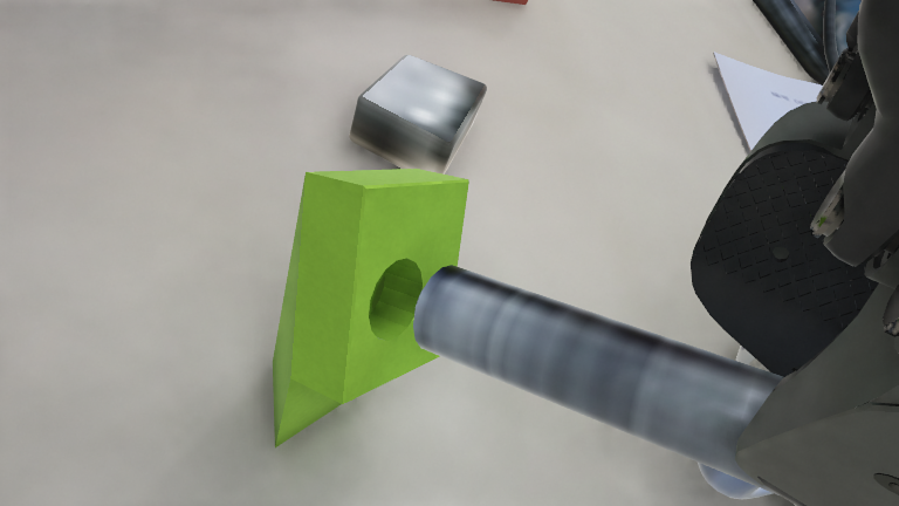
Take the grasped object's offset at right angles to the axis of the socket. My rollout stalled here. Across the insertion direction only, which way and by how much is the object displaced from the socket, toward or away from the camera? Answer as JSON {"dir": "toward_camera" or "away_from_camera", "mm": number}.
{"dir": "toward_camera", "mm": 3.0}

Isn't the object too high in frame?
Yes

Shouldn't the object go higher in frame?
No

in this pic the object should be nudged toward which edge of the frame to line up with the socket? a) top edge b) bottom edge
b
